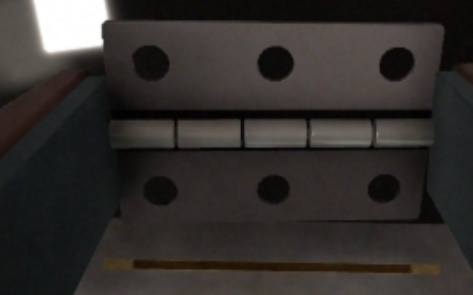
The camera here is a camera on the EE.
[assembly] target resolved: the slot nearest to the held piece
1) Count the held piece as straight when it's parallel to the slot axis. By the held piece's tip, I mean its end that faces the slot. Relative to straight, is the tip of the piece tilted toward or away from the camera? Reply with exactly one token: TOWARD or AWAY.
TOWARD
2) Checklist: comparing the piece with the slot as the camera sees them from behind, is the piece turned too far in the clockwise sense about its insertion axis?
No
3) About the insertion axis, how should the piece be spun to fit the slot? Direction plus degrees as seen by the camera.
CW 3°
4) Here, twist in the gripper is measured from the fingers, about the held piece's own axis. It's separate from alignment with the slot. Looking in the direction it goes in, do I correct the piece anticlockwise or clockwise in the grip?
clockwise
